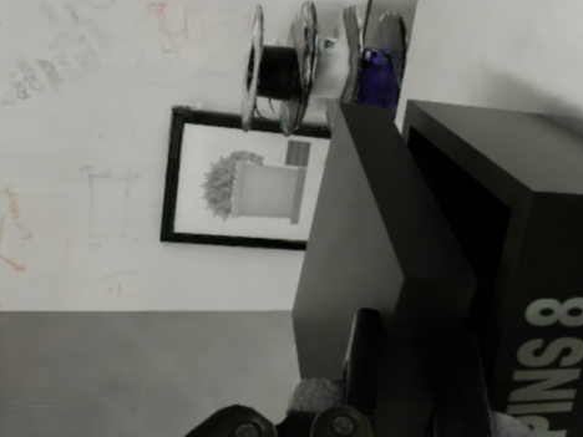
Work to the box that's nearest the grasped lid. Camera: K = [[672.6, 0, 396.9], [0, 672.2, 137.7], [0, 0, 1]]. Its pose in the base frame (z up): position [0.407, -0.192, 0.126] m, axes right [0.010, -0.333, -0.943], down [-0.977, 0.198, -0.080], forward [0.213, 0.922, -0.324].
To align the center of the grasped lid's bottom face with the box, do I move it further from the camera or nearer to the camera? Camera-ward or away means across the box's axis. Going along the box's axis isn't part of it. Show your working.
Leading end at (386, 302), box at (428, 280)
Gap along the axis ≈ 10.0 mm
Pushed straight on, it lands at (414, 302)
Its miss has a component of 14.5 px further from the camera
Scale that way ≈ 1.09 px/mm
Offset = 14.5 / 1.09 = 13.3 mm
Final answer: Nearer
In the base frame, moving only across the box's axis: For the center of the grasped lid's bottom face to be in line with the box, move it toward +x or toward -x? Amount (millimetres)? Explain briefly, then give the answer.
Move toward the bottom of the picture ≈ -7.2 mm, along [-1.00, -0.01, 0.00]
Move further from the camera ≈ -13.2 mm, along [-0.01, 1.00, 0.00]
x: -7.2 × -1.0 + -13.2 × -0.01 = 7.3 mm
Final answer: +x, 7.3 mm
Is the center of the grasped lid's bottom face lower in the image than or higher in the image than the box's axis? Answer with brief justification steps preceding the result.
Leading end at (386, 302), box at (428, 280)
Gap along the axis ≈ 10.0 mm
Pushed straight on, it lands at (414, 302)
Its miss has a component of 22.2 px toward the bottom of the picture
Scale that way ≈ 3.07 px/mm
Offset = 22.2 / 3.07 = 7.2 mm
Final answer: Lower
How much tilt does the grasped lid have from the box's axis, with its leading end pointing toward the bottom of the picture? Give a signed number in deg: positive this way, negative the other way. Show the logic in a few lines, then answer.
Leading end at (386, 302)
10 mm back along its center line: (357, 302)
If it were straight, that would be at (357, 302)
The difference has a component of 0.7 px toward the top of the picture
At about 3.09 px/mm, that's 0.7 / 3.09 = 0.2 mm
Its back end leans asin(0.2 / 10) = 1° that way, so its leading end points toward the bottom of the picture
Final answer: 1
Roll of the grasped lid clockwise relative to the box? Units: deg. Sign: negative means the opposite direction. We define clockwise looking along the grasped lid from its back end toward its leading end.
12
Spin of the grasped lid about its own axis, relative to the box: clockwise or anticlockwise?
Clockwise
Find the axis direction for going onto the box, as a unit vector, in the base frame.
[0.00, 0.00, -1.00]
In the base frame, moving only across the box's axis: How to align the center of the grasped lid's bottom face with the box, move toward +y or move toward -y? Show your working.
Move toward the bottom of the picture ≈ -7.2 mm, along [-1.00, -0.01, 0.00]
Move further from the camera ≈ -13.2 mm, along [-0.01, 1.00, 0.00]
y: -7.2 × -0.01 + -13.2 × 1.0 = -13.1 mm
Final answer: -y
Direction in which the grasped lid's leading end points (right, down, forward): [0.94, 0.10, 0.32]
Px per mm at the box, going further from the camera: 1.2
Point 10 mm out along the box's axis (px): (399, 280)
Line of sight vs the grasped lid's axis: 71°
